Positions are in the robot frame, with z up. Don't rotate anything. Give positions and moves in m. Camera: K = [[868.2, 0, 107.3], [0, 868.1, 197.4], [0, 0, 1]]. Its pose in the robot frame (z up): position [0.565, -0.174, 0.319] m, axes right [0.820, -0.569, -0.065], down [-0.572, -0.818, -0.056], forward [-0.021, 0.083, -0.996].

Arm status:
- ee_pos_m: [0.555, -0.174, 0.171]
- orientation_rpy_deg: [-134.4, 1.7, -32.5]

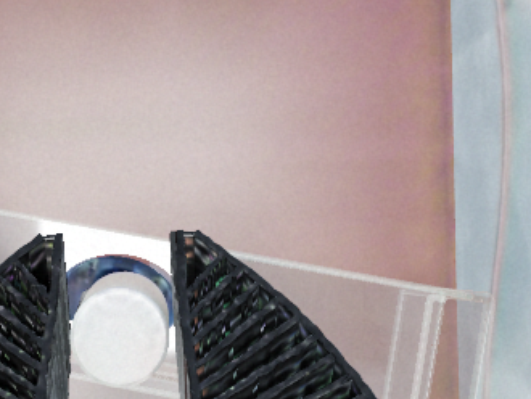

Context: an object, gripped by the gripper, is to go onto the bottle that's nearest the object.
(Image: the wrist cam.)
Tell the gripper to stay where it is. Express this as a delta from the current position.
[0.000, 0.000, 0.000]
